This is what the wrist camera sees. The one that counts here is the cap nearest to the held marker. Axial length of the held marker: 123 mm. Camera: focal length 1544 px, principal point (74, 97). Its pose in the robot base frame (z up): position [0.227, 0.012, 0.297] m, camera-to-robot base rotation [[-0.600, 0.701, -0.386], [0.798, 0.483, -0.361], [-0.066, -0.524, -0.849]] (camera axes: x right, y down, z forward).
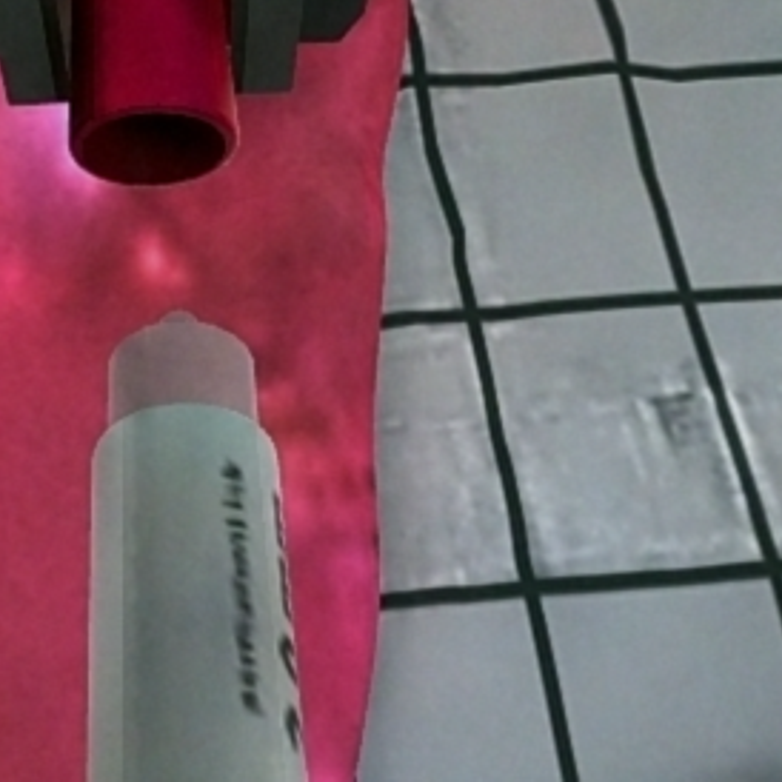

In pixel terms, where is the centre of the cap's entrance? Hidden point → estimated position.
(153, 149)
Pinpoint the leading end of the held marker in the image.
(178, 315)
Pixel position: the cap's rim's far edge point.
(155, 183)
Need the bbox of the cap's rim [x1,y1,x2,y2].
[81, 112, 226, 184]
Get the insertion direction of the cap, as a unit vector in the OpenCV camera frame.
[-0.02, -0.85, 0.52]
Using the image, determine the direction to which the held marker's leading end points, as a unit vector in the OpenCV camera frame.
[0.02, -0.65, 0.76]
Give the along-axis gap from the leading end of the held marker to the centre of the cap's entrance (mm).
17.7 mm
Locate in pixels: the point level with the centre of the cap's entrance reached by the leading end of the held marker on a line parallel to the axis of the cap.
(169, 143)
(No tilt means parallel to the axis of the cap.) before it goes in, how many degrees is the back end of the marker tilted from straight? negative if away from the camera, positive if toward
+18°
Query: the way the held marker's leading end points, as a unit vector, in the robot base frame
[-0.76, -0.57, -0.30]
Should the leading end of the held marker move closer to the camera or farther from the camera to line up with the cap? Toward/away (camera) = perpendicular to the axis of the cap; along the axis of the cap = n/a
Farther
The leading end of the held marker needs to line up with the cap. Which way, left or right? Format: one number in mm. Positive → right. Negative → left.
-1.5
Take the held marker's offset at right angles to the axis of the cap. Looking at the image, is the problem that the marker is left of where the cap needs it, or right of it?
It's right of it.
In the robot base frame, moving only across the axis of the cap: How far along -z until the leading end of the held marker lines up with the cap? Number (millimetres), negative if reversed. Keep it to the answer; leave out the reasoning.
0.9
